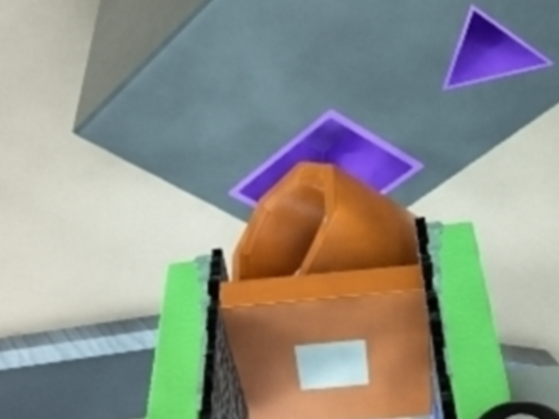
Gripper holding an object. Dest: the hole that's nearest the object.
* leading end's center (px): [322, 205]
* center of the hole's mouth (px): [324, 179]
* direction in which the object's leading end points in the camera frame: [-0.06, -0.72, 0.69]
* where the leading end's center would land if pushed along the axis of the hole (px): [325, 146]
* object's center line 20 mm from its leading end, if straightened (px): [317, 307]

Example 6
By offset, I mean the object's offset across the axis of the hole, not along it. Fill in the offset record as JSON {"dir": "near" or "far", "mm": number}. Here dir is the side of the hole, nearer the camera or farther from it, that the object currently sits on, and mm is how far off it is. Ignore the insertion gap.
{"dir": "near", "mm": 8.7}

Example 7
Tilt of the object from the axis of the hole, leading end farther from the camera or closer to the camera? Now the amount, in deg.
8 degrees farther
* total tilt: 9 degrees
